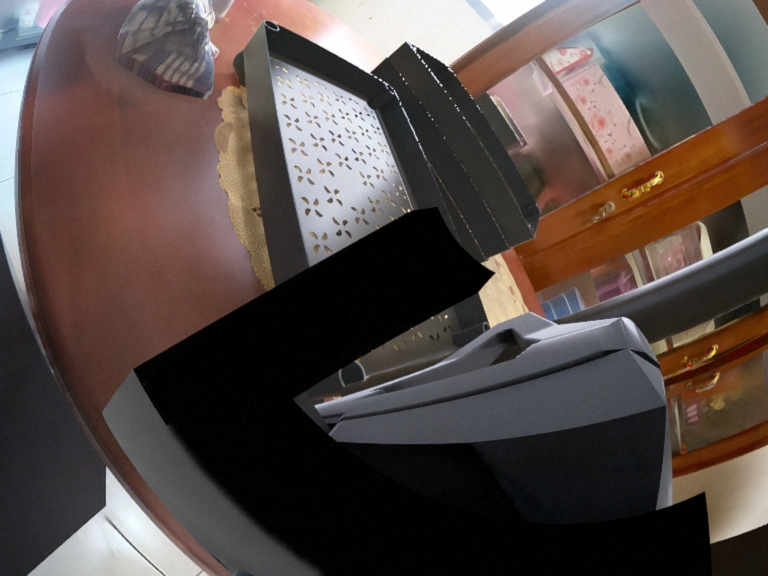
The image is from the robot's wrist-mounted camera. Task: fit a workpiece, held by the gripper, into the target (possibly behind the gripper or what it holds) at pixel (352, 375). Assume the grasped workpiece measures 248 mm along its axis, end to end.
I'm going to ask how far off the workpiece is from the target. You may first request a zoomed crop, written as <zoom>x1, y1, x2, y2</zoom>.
<zoom>290, 350, 420, 480</zoom>
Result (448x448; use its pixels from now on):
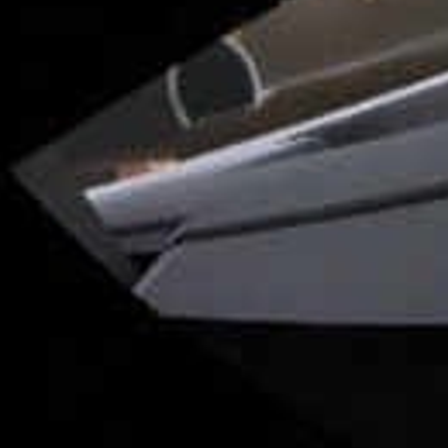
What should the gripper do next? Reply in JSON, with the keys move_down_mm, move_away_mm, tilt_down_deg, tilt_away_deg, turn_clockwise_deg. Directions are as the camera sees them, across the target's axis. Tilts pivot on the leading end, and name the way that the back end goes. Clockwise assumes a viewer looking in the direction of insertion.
{"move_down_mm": -10.3, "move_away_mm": 5.3, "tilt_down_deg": -1, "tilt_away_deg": 0, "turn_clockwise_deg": 0}
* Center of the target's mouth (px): [216, 88]
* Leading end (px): [212, 165]
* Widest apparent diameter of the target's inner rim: 98 px
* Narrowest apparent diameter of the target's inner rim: 72 px
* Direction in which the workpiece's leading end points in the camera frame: [-0.72, 0.35, 0.60]
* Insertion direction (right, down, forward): [-0.71, 0.36, 0.60]
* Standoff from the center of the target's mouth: 1.3 mm
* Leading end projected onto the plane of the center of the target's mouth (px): [206, 166]
